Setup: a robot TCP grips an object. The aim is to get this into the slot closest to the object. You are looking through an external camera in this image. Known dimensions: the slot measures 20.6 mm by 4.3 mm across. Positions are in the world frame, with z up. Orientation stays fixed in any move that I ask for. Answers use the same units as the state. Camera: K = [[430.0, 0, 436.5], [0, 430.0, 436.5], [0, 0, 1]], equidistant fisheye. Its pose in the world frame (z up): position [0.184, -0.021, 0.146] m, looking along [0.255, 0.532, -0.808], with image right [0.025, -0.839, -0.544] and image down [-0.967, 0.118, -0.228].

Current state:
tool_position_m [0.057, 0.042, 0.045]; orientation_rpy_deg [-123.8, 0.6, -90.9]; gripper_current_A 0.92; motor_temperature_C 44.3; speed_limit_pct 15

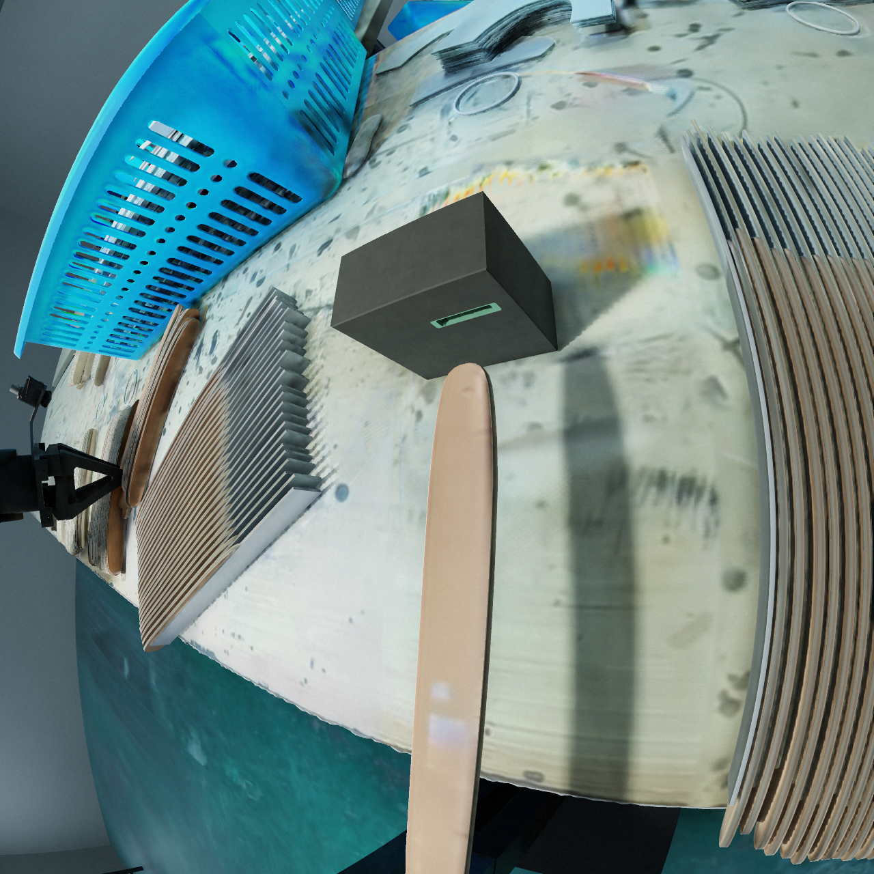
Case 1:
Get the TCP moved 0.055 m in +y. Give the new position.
[0.057, 0.097, 0.045]
